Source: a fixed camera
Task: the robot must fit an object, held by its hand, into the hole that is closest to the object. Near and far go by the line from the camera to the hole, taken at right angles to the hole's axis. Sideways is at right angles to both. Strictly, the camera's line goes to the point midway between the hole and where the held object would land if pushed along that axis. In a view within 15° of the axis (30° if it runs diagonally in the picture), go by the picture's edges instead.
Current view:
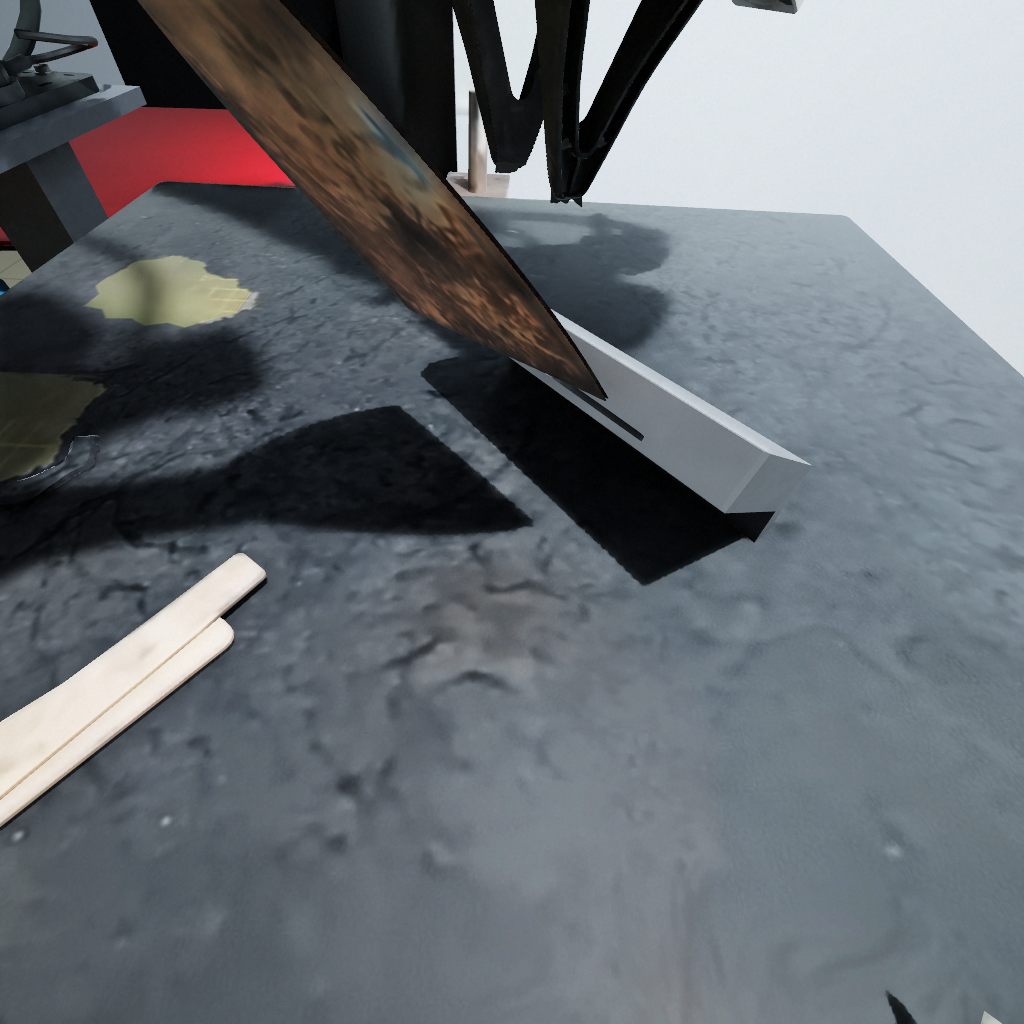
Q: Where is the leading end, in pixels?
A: (494, 348)

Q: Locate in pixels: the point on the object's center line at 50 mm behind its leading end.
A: (352, 184)

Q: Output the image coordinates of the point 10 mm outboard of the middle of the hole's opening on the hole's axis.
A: (517, 358)

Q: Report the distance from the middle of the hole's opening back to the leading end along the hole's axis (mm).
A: 16 mm

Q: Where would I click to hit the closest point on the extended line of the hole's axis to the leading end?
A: (502, 353)

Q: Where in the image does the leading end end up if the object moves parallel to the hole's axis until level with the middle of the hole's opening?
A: (532, 361)

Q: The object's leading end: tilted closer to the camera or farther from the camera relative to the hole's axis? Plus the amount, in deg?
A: Farther, 2 deg

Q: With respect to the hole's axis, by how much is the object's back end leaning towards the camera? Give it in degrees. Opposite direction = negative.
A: 2

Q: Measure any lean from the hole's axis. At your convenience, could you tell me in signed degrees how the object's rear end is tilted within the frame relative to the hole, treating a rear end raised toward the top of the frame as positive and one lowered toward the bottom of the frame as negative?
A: +22°

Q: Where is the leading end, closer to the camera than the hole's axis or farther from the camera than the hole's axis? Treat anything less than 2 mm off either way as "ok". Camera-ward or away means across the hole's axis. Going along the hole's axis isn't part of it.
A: Farther

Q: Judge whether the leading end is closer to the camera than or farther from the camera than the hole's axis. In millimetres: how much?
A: Farther, 3 mm

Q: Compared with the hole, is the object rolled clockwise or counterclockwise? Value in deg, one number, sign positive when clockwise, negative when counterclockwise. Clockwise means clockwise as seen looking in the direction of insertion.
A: -8

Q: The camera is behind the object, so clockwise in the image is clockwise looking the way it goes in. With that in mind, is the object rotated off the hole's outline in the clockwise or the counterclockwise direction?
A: It's rotated off in the counterclockwise direction.
